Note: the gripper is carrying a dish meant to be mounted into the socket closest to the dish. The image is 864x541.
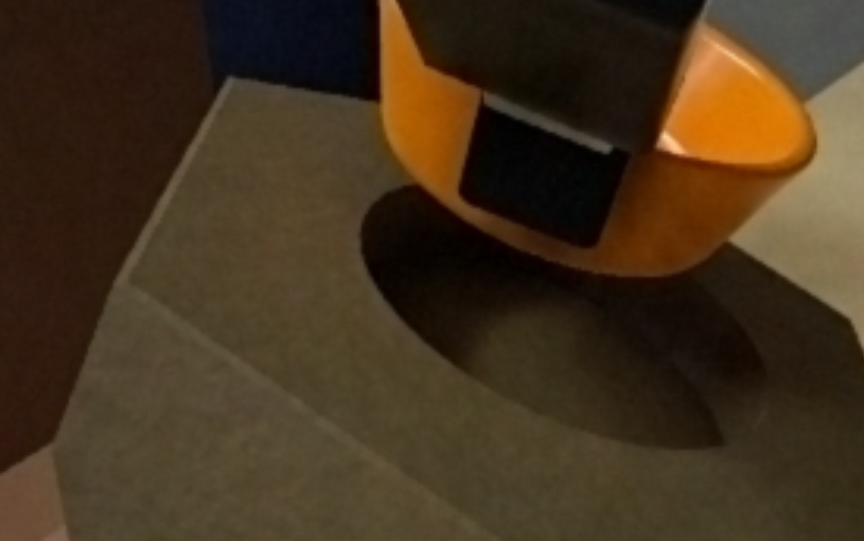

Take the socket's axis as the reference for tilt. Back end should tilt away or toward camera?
away

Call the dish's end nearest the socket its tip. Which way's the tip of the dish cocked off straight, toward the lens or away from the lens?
Away

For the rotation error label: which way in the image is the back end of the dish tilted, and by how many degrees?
Left, 2.2°

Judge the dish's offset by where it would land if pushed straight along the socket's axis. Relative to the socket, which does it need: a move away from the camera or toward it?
toward

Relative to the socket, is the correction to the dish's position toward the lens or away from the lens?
Toward the lens

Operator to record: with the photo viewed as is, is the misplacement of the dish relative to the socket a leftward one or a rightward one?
Leftward

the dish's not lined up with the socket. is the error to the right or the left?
to the left
